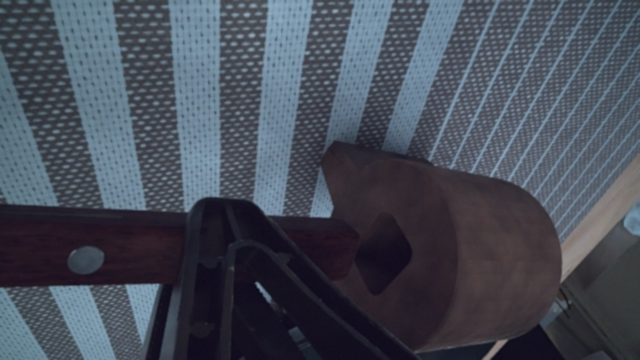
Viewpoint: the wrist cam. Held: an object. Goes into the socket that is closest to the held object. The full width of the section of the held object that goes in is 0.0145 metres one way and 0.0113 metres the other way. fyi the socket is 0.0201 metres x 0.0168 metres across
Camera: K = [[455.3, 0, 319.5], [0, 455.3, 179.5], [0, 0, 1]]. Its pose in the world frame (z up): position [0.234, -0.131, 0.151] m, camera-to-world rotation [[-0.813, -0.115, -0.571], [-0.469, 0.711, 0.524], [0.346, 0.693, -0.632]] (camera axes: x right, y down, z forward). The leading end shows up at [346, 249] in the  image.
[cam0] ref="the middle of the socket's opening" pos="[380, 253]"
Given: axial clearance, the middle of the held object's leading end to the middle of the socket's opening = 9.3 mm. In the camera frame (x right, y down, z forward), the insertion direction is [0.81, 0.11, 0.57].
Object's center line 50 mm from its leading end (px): [152, 246]
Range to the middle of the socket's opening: 12.6 cm
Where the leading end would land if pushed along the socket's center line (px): [372, 250]

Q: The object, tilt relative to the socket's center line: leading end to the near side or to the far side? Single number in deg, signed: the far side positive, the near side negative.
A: 0

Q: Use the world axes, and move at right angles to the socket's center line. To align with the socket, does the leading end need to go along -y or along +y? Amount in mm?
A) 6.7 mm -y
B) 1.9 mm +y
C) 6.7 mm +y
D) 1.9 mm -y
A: D

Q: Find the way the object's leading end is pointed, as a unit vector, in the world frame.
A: [-1.00, -0.01, -0.01]

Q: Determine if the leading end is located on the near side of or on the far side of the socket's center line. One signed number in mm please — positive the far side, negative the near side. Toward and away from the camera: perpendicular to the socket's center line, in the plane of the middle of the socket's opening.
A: 3.2

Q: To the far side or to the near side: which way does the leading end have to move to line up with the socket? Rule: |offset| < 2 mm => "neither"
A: Near side

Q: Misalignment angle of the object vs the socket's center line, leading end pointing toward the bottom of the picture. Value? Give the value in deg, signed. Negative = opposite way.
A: -1

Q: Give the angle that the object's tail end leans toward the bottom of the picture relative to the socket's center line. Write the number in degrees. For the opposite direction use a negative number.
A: 1

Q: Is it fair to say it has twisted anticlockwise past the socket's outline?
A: Yes

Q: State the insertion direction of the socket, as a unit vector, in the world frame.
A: [-1.00, 0.00, 0.00]
